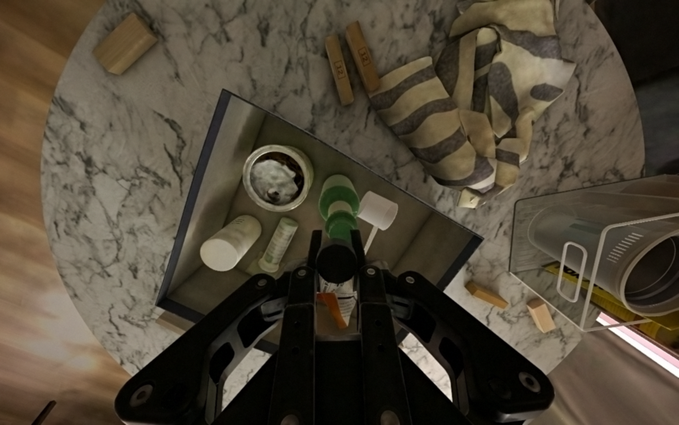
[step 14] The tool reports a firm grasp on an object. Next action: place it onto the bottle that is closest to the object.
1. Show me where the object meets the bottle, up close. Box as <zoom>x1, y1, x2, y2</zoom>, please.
<zoom>260, 180, 370, 290</zoom>
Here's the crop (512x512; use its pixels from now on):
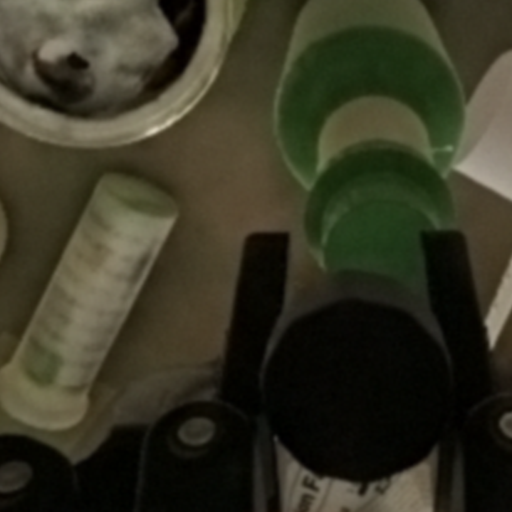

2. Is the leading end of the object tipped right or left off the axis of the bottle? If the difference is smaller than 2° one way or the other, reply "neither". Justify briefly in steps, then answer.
Leading end at (356, 352)
10 mm back along its center line: (356, 381)
If it were straight, that would be at (357, 395)
The difference has a component of 0.2 px left
At about 8.35 px/mm, that's 0.2 / 8.35 = 0.0 mm
Its back end leans asin(0.0 / 10) = 0° that way
Final answer: neither

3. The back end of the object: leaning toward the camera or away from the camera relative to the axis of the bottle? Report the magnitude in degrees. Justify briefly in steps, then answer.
If it were straight, the object would be seen about 30° from end-on
It's seen about 19° from end-on
Its back end leans 30 - 19 = 11° toward the camera, so its leading end points away from the camera
Final answer: 11° toward

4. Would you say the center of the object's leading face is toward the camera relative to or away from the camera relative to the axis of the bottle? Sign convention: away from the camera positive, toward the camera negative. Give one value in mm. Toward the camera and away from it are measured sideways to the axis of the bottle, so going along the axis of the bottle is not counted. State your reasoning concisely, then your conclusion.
Leading end at (356, 352), bottle at (383, 256)
Gap along the axis ≈ 37.1 mm
Pushed straight on, it lands at (354, 239)
Its miss has a component of 18.5 px toward the camera
Scale that way ≈ 5.51 px/mm
Offset = 18.5 / 5.51 = 3.4 mm
Final answer: -3.4

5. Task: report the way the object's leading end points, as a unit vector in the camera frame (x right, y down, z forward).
[-0.01, -0.13, 0.99]
